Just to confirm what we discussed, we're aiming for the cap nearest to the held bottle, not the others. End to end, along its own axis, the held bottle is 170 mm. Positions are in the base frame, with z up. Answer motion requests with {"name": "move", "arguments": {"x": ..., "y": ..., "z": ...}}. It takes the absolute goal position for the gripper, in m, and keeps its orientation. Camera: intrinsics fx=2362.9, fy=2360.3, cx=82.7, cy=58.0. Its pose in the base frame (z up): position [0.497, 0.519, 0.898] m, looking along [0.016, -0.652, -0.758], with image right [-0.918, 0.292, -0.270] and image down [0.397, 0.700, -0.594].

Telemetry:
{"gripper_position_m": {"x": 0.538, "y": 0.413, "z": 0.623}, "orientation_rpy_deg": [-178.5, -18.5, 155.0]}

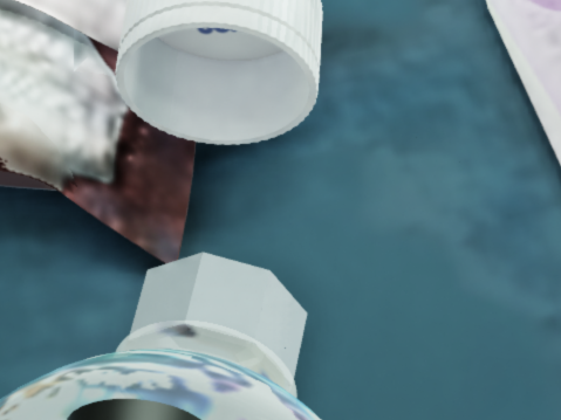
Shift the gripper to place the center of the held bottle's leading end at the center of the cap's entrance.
{"name": "move", "arguments": {"x": 0.525, "y": 0.379, "z": 0.629}}
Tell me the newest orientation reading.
[-178.5, -18.5, 155.0]
